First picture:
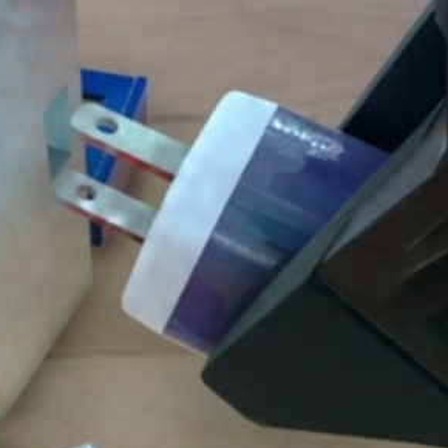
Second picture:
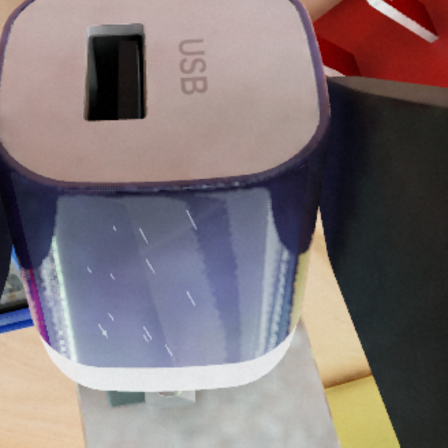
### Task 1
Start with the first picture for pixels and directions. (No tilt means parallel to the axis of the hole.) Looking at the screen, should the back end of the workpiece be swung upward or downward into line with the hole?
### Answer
upward

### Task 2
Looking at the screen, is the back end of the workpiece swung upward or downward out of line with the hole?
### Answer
downward

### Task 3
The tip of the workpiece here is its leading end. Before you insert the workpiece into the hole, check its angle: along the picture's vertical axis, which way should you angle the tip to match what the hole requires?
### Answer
Down

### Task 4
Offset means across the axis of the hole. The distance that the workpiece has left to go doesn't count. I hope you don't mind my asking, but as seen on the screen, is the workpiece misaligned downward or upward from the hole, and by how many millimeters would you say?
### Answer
Downward, 1.8 mm

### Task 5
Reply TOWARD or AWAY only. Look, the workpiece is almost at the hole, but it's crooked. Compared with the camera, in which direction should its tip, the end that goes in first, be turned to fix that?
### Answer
AWAY

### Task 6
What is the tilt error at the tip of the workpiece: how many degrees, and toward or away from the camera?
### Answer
11° toward the camera

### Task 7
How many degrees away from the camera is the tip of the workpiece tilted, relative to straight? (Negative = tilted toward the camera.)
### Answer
-11°

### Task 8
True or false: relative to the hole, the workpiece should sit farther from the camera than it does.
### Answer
True
